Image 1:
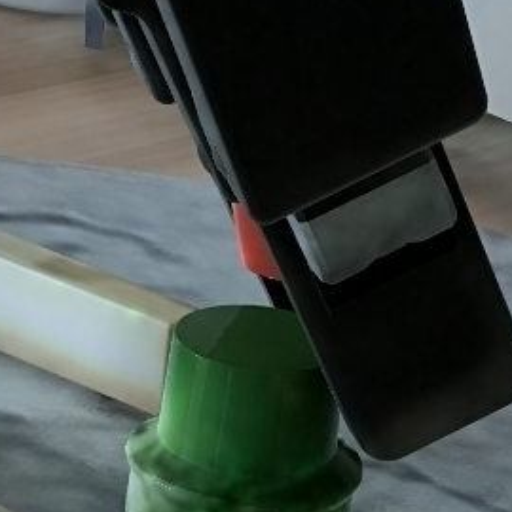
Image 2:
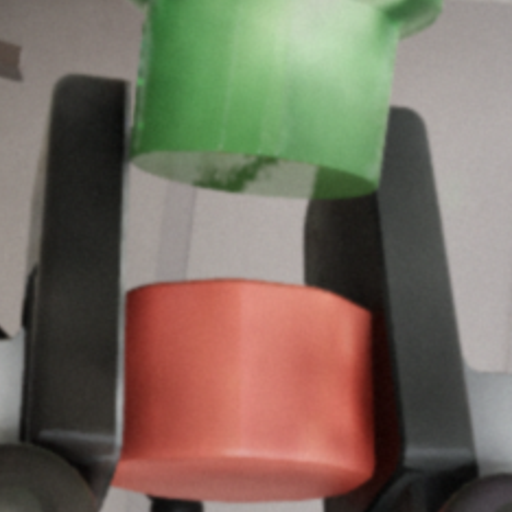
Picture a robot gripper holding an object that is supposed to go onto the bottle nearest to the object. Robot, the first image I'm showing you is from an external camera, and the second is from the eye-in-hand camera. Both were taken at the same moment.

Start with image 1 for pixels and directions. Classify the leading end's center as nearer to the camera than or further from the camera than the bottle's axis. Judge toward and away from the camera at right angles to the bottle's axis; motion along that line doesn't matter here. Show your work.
Image 1: leading end at [339, 243], bottle at [260, 336]
Image 2: leading end at [234, 320], bottle at [253, 177]
Let g be the gap along the axis, d the offset away from image 1's camera, and s the offset to the right in image 1
s ≈ 7.9 mm
In image 1 it looks 11.9 mm out along the axis: 0.93 g + 0.38 d = 11.9
In image 2 it looks -0.2 mm across the axis (right is positive): 0.88 d - 0.47 s = -0.2
Solving: g = 11.2 mm, d = 4.0 mm
So: further
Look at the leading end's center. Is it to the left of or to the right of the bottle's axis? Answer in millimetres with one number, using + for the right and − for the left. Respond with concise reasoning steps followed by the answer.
Leading end at [339, 243], bottle at [260, 336]
Gap along the axis ≈ 11.2 mm
Pushed straight on, it lands at [328, 332]
Its miss has a component of 67.1 px to the right
Scale that way ≈ 8.51 px/mm
Offset = 67.1 / 8.51 = 7.9 mm
So: 7.9
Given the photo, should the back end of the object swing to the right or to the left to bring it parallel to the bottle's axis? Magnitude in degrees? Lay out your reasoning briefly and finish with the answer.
Leading end at [339, 243]
10 mm back along its center line: [327, 164]
If it were straight, that would be at [349, 163]
The difference has a component of 21.9 px to the left
At about 8.65 px/mm, that's 21.9 / 8.65 = 2.5 mm
Its back end leans asin(2.5 / 10) = 14° that way, so its leading end points to the right
So: right, 14 deg
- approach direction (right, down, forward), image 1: [-0.11, 0.92, 0.36]
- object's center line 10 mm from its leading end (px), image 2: [230, 432]
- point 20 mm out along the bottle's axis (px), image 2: [224, 423]
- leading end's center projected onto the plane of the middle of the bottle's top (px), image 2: [249, 193]
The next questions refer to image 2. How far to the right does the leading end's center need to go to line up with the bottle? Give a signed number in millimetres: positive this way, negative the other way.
0.2
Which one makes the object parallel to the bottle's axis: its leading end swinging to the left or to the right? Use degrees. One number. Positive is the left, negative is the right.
-5
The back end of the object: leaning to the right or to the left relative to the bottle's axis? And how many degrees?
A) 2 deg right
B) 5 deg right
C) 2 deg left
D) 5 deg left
B
